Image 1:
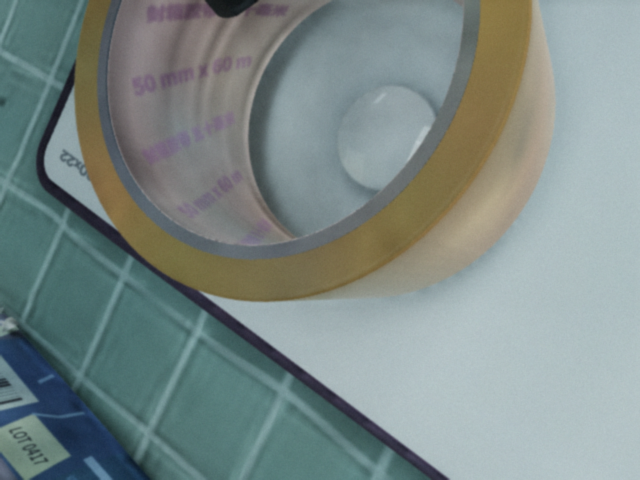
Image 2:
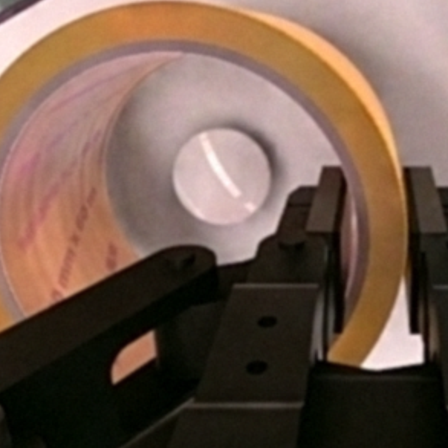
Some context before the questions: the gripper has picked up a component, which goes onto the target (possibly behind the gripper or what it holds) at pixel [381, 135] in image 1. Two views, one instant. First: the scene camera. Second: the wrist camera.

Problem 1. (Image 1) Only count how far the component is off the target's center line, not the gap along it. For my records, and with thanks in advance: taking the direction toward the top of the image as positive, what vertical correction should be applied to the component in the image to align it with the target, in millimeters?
-3.6 mm
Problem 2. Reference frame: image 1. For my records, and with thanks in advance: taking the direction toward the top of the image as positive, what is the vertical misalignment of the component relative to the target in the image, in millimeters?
+3.6 mm
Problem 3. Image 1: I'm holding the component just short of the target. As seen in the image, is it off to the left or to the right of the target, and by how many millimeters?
To the left, 3.2 mm
